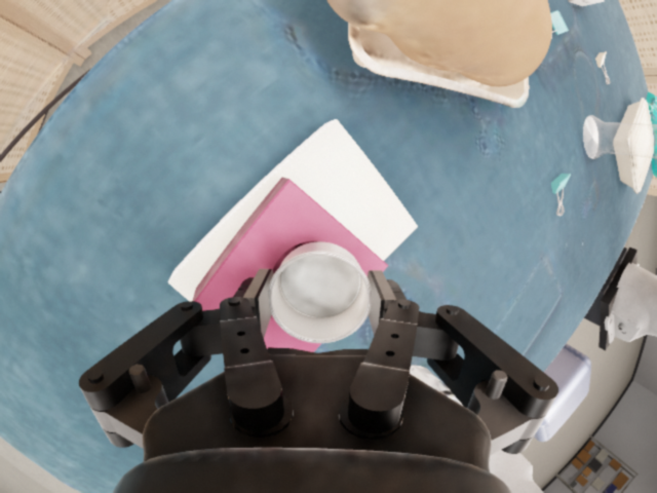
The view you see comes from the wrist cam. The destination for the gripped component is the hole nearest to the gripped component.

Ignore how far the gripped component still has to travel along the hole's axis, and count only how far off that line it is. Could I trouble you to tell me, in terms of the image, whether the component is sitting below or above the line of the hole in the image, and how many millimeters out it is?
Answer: Above, 5.4 mm

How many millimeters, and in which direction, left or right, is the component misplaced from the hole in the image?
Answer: 1.0 mm, right

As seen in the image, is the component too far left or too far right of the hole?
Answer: Too far right

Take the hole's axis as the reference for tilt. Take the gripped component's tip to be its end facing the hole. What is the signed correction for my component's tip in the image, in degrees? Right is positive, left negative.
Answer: -16°

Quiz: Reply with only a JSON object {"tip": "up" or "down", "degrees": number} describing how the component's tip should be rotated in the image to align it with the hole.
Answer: {"tip": "down", "degrees": 3}
